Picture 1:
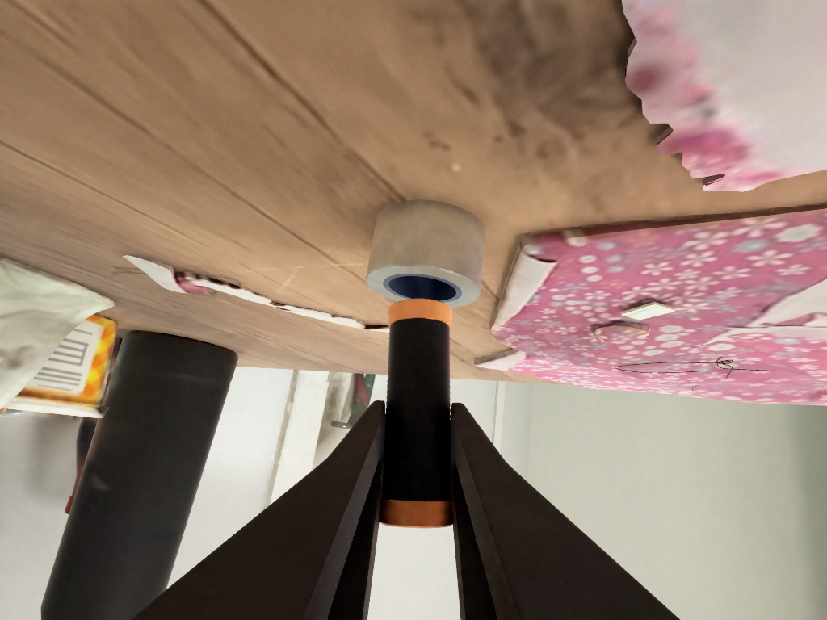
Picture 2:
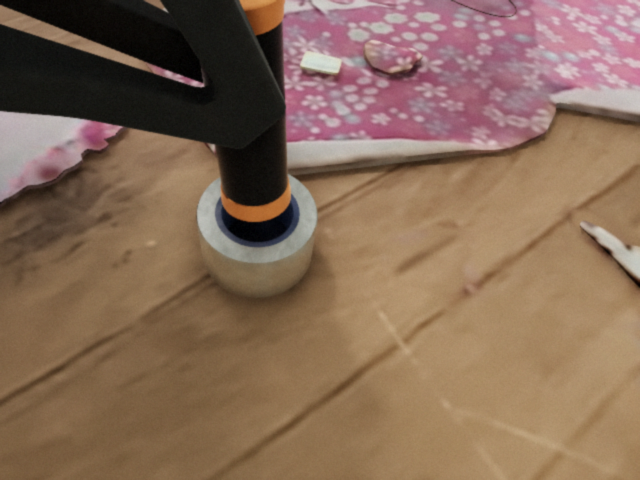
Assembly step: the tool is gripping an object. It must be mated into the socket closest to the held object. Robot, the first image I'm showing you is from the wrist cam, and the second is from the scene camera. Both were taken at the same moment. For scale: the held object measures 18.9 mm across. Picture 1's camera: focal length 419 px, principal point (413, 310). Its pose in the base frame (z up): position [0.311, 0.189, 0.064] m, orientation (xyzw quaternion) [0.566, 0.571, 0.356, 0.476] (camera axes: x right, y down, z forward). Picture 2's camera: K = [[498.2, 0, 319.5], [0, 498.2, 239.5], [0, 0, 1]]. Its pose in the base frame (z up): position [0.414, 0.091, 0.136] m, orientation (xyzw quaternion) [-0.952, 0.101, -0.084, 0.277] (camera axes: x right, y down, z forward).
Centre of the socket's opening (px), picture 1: (422, 289)
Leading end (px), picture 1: (420, 309)
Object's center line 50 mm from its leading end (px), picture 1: (416, 492)
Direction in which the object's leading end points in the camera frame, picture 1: [0.02, -0.94, 0.35]
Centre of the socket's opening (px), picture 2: (257, 211)
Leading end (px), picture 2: (256, 197)
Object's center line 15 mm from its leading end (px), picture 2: (252, 155)
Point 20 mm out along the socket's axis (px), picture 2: (257, 165)
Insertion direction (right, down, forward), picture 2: [-0.10, 0.54, 0.83]
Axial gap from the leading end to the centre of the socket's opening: 7 mm
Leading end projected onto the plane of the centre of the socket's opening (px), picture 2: (256, 211)
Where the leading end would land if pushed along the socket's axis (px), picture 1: (422, 289)

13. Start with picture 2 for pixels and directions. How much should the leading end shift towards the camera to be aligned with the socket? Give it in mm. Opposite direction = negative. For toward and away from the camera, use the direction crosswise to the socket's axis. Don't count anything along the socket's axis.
0

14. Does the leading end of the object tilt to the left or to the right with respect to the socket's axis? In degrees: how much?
Right, 4°

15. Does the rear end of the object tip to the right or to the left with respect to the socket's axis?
Left

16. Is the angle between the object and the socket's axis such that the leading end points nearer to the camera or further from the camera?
Nearer

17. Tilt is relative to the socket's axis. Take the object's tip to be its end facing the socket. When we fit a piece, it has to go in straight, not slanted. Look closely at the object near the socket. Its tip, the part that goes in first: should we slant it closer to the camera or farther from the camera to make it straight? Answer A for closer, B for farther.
B
